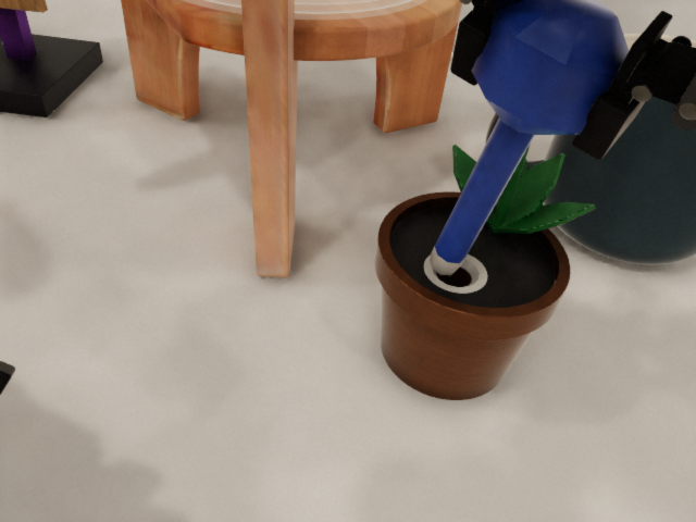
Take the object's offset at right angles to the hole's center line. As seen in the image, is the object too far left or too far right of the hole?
Too far left
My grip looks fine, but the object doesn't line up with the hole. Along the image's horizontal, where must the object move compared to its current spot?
To the right of it.
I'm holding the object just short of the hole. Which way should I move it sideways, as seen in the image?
Right.
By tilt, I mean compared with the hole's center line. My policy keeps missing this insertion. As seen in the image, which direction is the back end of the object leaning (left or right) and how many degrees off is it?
Right, 10 degrees
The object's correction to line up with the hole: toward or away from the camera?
Away
